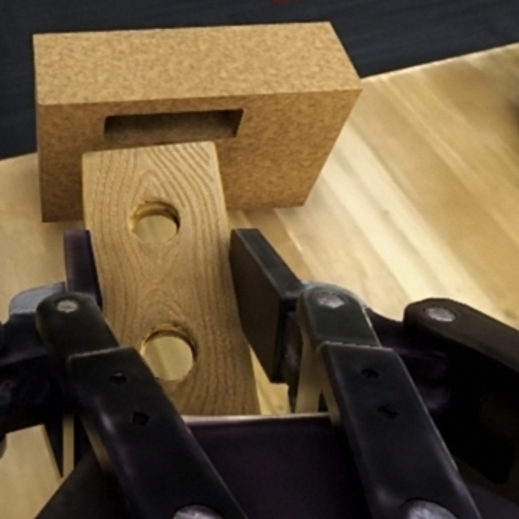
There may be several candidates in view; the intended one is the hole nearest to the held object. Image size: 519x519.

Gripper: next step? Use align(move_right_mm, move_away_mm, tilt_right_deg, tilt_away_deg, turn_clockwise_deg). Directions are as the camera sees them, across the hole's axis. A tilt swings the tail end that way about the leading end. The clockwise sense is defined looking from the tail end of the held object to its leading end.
align(9.5, 8.2, 5, -4, 9)

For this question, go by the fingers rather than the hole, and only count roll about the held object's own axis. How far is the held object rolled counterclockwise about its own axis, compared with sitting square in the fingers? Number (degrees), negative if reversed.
9

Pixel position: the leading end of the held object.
x=147, y=152

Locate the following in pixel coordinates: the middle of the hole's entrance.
x=172, y=127

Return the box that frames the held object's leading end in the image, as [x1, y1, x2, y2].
[81, 138, 214, 166]

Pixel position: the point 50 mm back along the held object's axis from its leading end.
x=163, y=309

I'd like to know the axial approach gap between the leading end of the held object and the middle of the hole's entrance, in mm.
15 mm

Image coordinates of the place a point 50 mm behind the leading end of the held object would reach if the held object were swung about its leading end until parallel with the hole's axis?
x=178, y=300

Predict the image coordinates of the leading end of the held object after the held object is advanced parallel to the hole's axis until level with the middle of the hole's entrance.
x=140, y=118

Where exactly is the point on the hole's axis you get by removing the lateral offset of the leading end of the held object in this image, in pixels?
x=181, y=161
